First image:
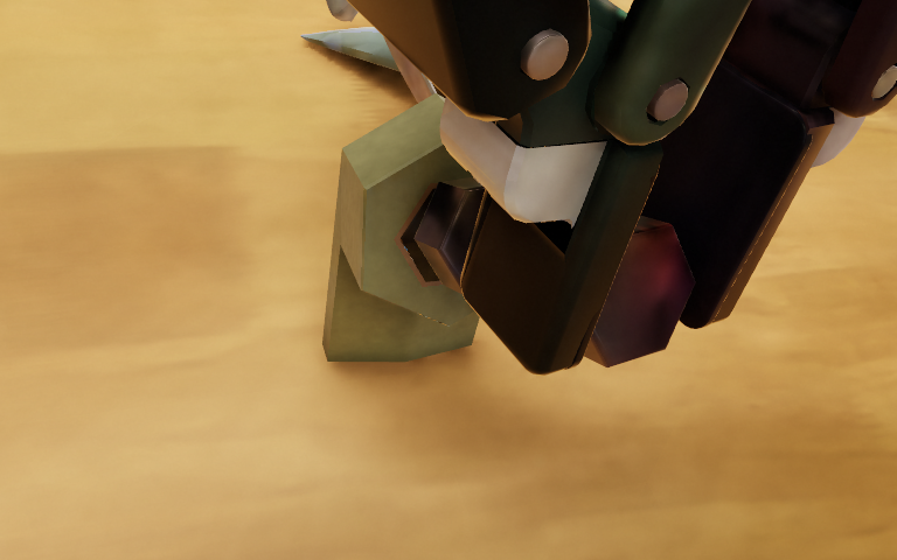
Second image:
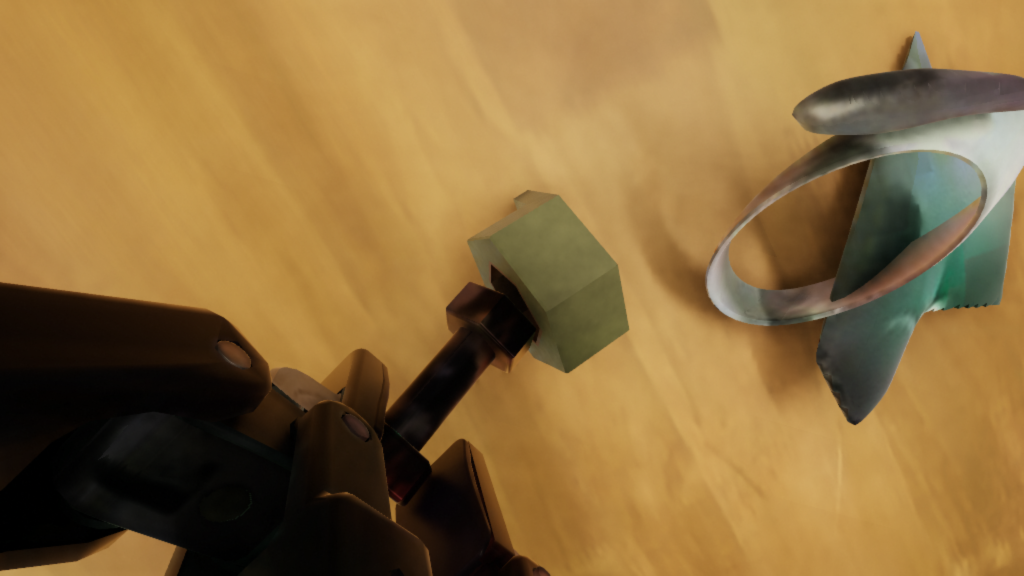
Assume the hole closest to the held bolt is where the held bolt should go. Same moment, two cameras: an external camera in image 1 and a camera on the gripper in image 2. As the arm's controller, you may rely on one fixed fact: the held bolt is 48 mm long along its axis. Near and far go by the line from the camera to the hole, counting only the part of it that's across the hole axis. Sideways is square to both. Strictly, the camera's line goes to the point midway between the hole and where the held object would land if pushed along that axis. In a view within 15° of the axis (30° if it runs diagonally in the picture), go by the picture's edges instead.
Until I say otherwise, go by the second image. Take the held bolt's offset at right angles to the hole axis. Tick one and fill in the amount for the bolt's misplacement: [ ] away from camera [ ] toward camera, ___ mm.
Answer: Toward camera, 3.7 mm
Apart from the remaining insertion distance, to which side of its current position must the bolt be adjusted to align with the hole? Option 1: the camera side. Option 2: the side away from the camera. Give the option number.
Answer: 2
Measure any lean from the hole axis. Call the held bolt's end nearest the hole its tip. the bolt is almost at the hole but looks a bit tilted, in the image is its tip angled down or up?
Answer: its tip is angled up.
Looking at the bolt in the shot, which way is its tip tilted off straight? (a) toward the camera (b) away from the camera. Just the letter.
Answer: b
